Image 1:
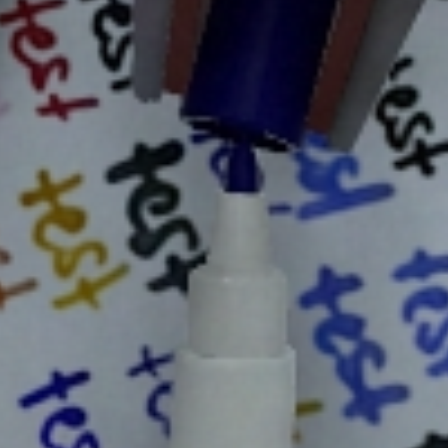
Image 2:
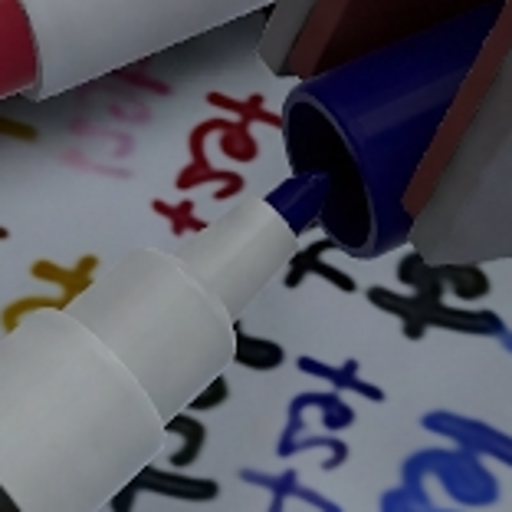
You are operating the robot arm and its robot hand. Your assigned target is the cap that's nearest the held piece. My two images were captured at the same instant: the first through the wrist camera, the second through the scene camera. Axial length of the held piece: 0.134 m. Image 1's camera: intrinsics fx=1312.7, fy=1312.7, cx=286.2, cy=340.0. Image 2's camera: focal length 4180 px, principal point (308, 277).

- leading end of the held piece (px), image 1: (243, 138)
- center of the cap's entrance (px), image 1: (239, 135)
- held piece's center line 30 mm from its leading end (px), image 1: (234, 372)
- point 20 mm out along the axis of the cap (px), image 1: (198, 288)
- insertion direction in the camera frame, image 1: [0.26, -0.97, 0.01]
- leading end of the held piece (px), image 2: (329, 173)
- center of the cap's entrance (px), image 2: (328, 175)
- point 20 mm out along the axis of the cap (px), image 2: (126, 265)
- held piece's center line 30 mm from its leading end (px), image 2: (76, 401)
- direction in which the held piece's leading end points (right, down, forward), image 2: [0.71, -0.64, 0.31]
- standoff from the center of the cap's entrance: 0.03 cm
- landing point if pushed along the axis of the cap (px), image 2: (332, 172)
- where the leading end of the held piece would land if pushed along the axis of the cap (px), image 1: (244, 135)

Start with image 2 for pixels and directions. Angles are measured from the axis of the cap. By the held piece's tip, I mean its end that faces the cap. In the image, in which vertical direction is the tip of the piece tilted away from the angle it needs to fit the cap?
Up

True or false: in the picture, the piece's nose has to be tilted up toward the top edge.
False

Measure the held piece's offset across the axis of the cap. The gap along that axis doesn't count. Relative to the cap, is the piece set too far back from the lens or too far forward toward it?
Too far forward toward the lens, 1.2 mm.

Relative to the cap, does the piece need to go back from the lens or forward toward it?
Back from the lens, 1.2 mm.

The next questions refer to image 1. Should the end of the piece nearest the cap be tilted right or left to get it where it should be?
right
